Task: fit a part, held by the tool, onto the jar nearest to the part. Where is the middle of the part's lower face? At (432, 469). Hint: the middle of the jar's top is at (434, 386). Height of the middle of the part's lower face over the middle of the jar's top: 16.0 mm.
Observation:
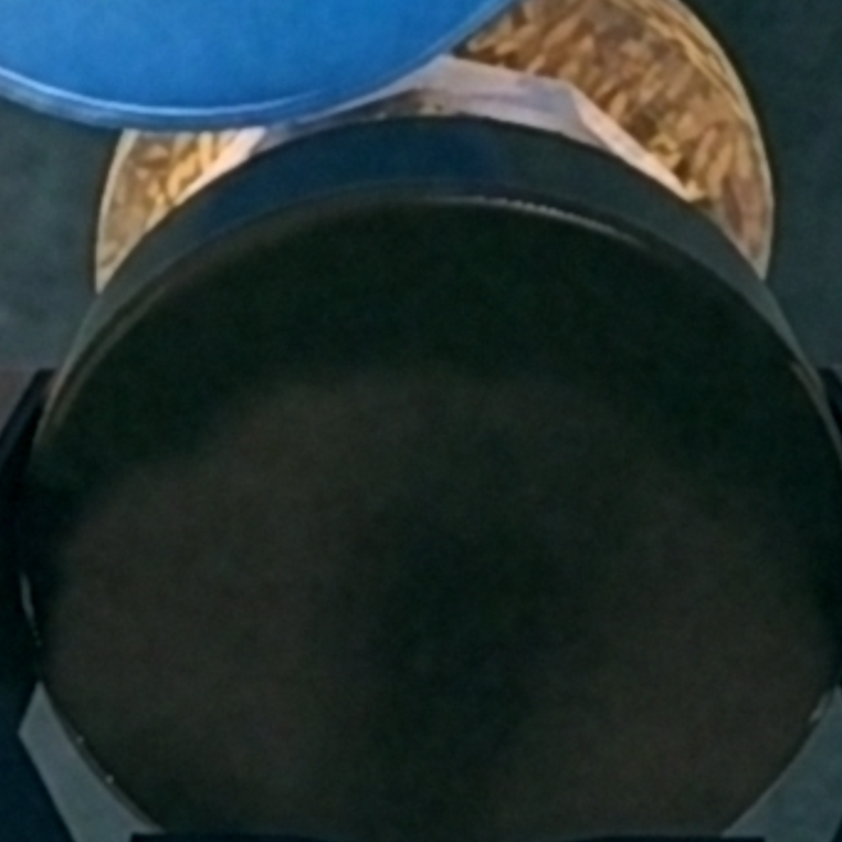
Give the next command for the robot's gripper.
Tilt the part's tail end 3 deg towards the camera, pivoting on its leading end. Then slide it straight on.
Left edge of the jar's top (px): (131, 390)
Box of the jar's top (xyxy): [134, 93, 739, 656]
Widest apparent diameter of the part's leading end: 757 px
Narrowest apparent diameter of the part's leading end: 674 px
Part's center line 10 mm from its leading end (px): (434, 533)
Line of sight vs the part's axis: 30 deg
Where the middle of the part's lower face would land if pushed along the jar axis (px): (431, 390)
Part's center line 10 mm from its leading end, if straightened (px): (434, 527)
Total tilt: 3 deg
